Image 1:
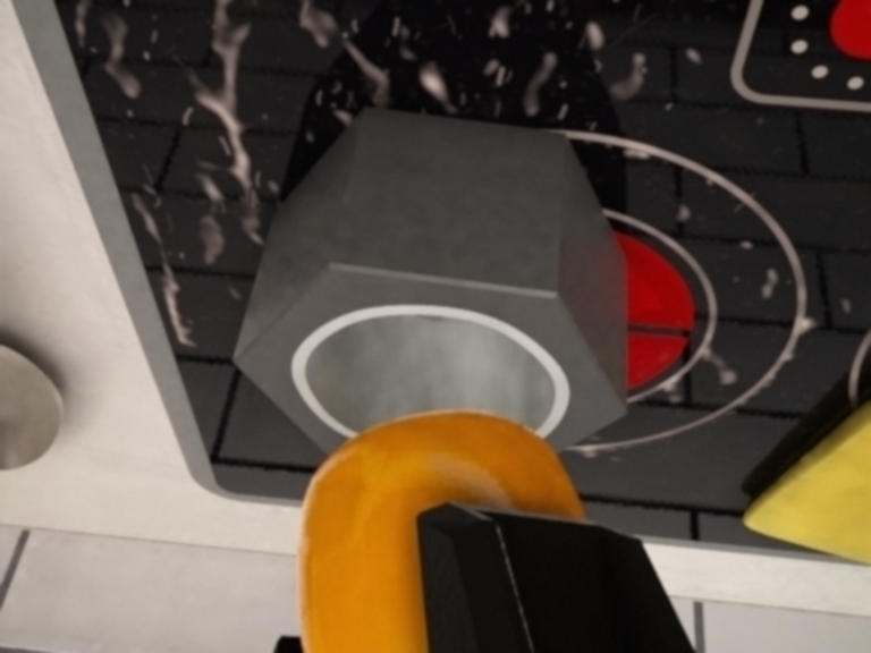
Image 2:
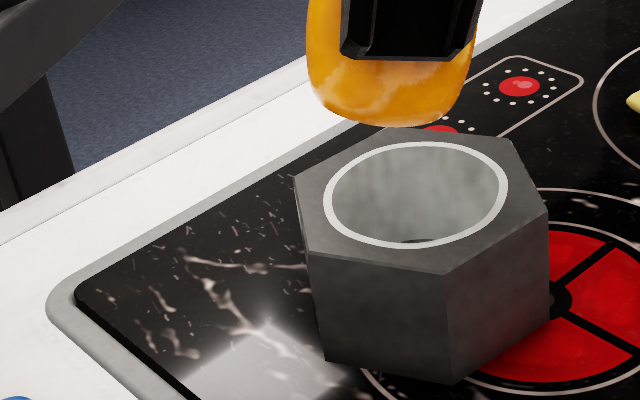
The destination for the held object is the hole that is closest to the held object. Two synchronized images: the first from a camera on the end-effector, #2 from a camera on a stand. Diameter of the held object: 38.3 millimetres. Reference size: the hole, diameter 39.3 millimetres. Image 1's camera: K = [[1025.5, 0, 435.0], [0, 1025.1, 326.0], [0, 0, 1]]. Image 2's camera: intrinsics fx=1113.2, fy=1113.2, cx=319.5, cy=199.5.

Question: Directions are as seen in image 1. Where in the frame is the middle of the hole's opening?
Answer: (429, 390)
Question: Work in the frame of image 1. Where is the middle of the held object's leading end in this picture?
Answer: (427, 456)
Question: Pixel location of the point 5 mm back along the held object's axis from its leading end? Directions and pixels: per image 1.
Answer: (432, 489)
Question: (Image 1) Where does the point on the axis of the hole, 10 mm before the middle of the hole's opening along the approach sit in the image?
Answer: (421, 444)
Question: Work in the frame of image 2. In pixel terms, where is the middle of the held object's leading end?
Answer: (378, 105)
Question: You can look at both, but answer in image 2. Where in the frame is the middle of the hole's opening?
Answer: (414, 191)
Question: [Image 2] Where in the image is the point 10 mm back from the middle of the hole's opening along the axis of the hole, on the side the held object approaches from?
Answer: (410, 155)
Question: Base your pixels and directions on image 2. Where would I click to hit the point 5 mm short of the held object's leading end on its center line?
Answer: (381, 85)
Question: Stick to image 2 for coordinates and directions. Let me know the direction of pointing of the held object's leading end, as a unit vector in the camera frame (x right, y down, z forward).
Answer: [-0.12, 0.88, 0.46]
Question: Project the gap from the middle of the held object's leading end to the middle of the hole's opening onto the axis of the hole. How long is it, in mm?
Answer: 18 mm
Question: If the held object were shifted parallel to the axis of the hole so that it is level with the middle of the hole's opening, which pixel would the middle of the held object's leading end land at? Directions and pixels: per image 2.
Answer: (385, 171)
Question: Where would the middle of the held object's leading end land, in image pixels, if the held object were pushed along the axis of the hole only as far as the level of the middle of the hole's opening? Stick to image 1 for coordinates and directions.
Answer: (441, 349)
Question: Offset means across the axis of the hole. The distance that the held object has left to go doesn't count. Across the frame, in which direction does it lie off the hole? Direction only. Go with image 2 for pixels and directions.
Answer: left
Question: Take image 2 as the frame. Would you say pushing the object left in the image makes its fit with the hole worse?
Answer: Yes
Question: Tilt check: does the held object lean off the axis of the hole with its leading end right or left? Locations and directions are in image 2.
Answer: left
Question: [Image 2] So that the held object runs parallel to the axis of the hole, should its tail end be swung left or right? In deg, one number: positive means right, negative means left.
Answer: -14
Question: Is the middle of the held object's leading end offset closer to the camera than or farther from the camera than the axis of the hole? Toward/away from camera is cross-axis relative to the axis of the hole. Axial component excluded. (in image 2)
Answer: farther
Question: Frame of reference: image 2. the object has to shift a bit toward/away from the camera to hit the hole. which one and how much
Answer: toward, 10 mm
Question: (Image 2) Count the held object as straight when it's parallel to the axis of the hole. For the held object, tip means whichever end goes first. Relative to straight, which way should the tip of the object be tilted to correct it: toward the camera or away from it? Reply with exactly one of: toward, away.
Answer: away
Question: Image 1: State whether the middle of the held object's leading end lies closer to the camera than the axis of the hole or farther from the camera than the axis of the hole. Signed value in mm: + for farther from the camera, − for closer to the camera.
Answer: -11
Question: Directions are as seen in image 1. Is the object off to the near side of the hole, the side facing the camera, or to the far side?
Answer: near
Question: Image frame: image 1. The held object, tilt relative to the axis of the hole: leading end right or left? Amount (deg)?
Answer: 16° left
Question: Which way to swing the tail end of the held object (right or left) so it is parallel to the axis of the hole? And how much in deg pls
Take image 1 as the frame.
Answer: 16° left
